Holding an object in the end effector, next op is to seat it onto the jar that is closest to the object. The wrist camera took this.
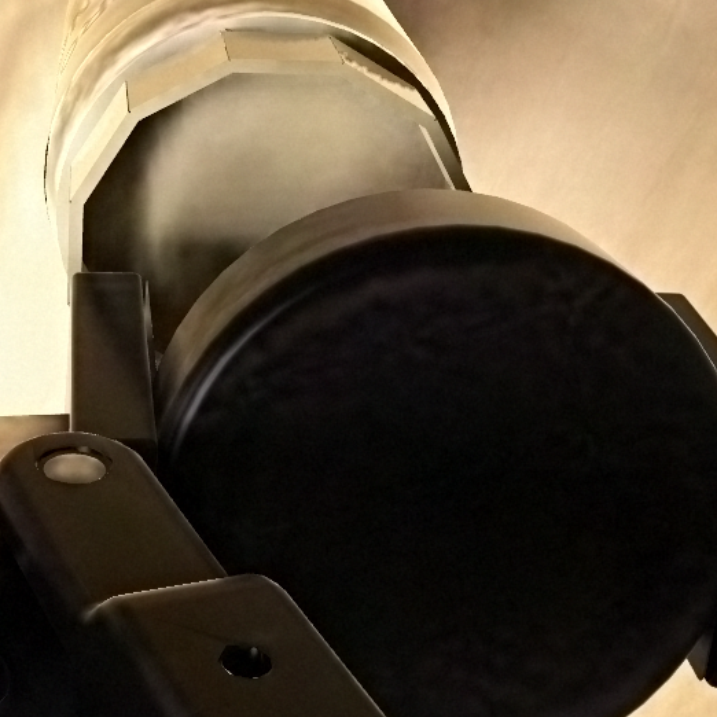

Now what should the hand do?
Tilt the object's back end 3 degrees to the left and 7 degrees away from the viewer, pivoting on its leading end. Shift the object 6.7 mm to the left and 11.2 mm toward the viewer. Then push it straight on.

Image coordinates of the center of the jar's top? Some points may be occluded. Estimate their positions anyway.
(271, 258)

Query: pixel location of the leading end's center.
(411, 451)

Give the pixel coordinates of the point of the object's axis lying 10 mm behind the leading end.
(436, 496)

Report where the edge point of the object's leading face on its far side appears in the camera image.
(491, 685)

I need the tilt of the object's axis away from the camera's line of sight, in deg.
24 degrees

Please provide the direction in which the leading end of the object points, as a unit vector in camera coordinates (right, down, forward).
[-0.02, -0.21, 0.98]

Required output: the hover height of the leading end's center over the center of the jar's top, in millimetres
25.4 mm

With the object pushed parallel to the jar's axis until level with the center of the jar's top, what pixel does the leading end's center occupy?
(365, 332)
